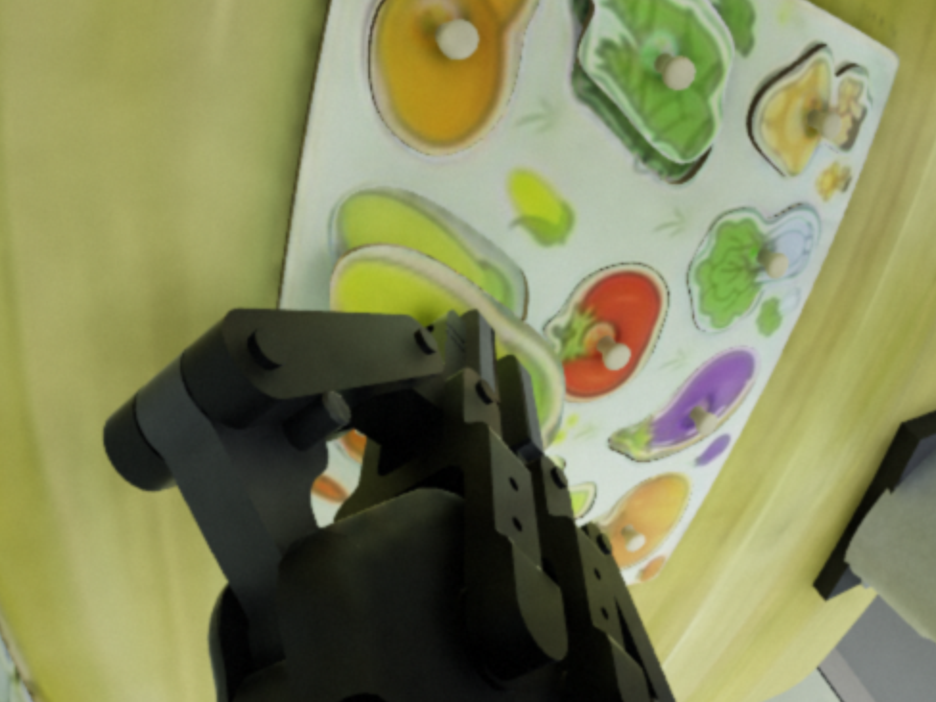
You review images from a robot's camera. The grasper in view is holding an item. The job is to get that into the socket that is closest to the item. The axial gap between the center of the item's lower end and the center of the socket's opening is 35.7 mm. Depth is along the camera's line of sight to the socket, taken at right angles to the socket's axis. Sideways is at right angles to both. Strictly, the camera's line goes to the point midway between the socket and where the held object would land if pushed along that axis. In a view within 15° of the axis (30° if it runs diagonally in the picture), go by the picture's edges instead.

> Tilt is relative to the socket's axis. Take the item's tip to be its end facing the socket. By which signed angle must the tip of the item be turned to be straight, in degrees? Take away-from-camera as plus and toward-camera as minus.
-13°
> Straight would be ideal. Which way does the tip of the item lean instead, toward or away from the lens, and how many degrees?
Away from the lens, 13°
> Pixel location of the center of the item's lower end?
x=447, y=364
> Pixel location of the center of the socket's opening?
x=433, y=289
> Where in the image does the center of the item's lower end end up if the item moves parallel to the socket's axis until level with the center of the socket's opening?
x=412, y=302
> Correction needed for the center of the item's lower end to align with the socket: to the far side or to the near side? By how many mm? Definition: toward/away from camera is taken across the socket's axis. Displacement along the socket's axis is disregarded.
0.3 mm to the near side
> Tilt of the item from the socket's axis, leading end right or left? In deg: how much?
1° right
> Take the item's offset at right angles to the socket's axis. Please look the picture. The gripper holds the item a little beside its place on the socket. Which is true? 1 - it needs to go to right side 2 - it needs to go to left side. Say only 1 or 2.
1
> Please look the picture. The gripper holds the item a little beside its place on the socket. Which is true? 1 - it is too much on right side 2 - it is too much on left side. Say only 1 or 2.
2
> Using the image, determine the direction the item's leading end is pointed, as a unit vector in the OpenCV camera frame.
[-0.19, -0.40, 0.90]
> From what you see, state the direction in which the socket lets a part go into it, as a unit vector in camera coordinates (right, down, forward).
[-0.31, -0.55, 0.77]
